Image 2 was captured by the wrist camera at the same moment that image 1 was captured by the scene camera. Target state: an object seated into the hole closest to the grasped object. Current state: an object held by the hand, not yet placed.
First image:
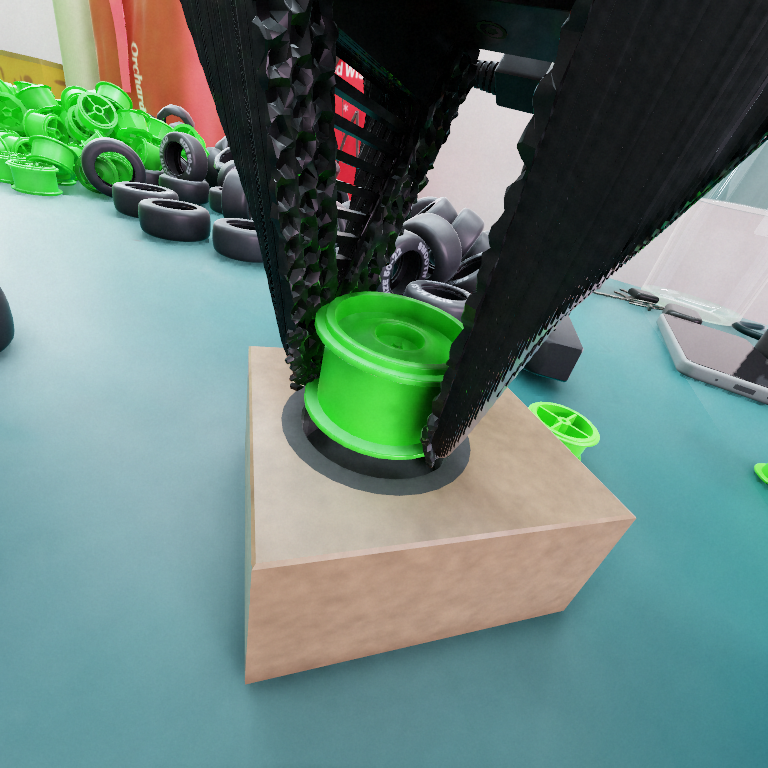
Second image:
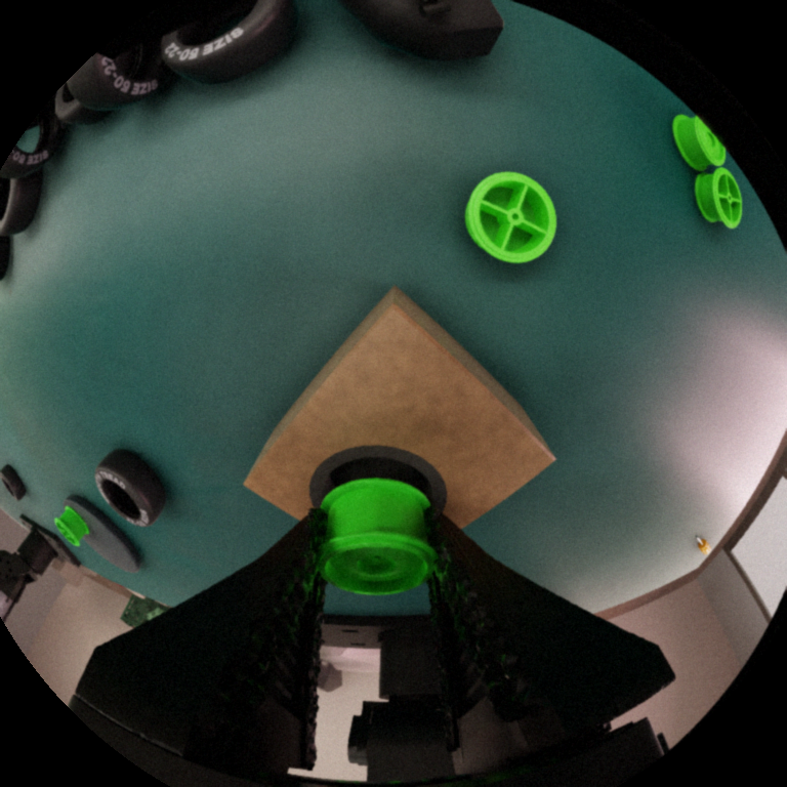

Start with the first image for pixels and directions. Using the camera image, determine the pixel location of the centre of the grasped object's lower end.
[379, 408]

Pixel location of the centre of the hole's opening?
[378, 423]

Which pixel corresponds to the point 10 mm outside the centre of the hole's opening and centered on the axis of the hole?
[387, 387]

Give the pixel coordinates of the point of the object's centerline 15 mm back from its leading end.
[395, 353]

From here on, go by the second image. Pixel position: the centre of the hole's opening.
[377, 500]

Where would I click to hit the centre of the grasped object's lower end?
[375, 512]

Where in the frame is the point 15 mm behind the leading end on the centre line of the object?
[376, 552]

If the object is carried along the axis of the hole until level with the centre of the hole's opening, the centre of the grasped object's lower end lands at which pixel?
[376, 502]

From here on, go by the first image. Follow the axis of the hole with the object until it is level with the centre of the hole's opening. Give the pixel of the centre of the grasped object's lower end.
[375, 424]

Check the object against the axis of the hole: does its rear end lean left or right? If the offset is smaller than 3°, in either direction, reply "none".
none

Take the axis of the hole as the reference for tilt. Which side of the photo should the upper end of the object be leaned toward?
The left.

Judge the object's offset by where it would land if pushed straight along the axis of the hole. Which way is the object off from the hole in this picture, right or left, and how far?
Left, 1 mm

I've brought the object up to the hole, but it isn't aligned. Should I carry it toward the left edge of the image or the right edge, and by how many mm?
The right edge, 1 mm

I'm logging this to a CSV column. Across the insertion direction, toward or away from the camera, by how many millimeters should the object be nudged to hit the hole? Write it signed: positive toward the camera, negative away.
-1

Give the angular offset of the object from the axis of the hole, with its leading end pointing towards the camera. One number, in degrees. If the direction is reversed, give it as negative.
-4

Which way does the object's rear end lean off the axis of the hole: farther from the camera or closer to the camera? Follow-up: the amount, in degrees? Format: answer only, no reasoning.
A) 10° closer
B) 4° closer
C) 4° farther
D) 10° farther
B
